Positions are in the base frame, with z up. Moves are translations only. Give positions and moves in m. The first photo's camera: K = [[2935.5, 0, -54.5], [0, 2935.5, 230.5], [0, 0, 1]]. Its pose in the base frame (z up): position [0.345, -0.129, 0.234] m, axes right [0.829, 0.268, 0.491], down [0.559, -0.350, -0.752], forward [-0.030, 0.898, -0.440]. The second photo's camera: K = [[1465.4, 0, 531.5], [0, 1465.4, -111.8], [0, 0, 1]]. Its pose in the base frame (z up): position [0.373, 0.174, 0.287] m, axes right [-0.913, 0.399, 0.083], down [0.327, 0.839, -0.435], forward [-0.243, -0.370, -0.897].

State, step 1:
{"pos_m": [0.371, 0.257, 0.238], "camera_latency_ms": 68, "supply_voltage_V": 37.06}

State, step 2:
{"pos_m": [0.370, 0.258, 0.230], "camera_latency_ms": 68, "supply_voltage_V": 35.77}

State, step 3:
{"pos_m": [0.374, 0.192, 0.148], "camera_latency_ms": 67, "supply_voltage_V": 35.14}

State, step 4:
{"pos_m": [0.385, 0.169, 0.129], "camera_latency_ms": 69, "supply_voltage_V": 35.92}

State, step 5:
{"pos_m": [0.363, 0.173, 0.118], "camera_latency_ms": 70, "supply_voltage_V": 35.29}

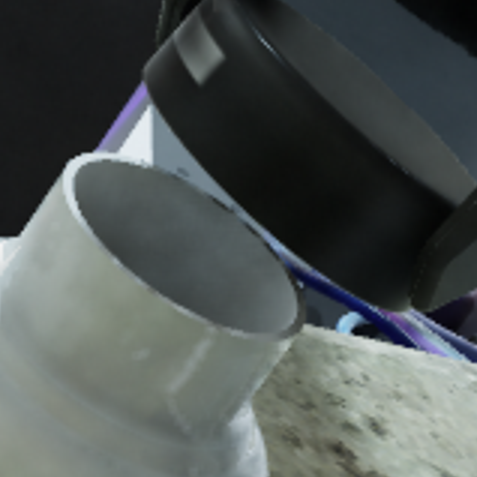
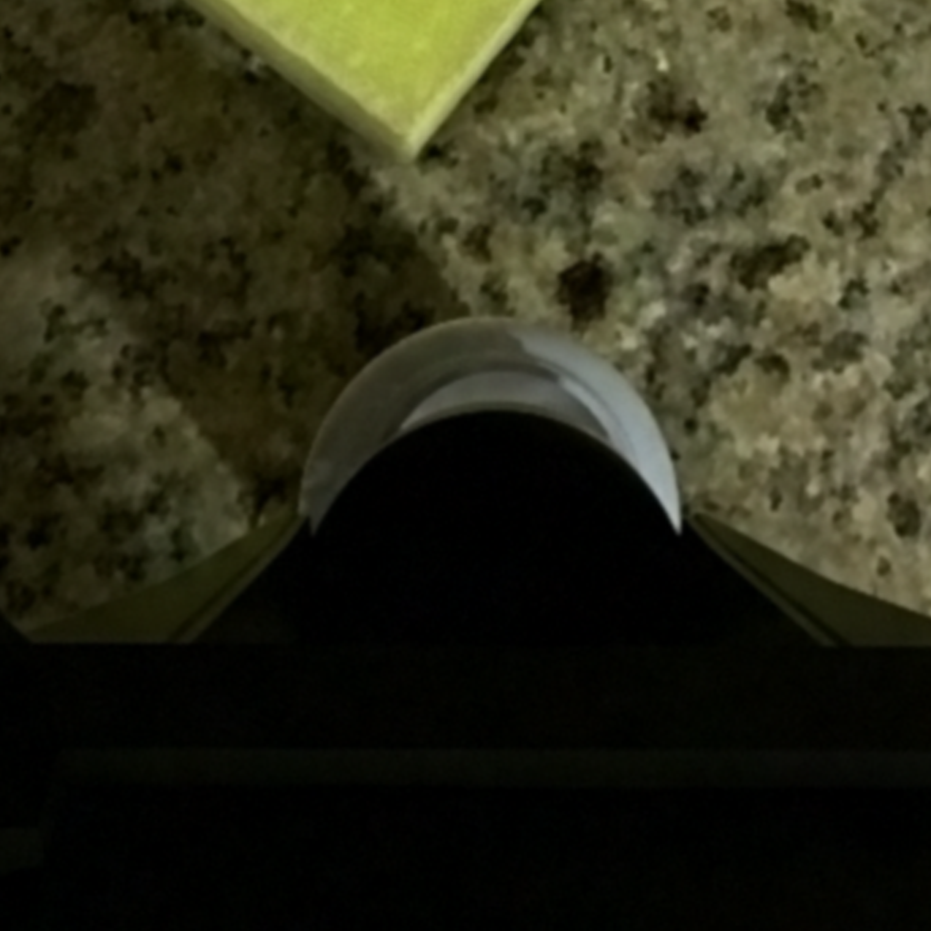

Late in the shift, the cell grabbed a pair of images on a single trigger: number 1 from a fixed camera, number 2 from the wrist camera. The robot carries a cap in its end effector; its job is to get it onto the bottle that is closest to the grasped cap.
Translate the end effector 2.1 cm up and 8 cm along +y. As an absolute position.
[0.363, 0.253, 0.139]
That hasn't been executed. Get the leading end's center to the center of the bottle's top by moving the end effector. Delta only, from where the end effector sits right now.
[-0.005, -0.009, -0.008]
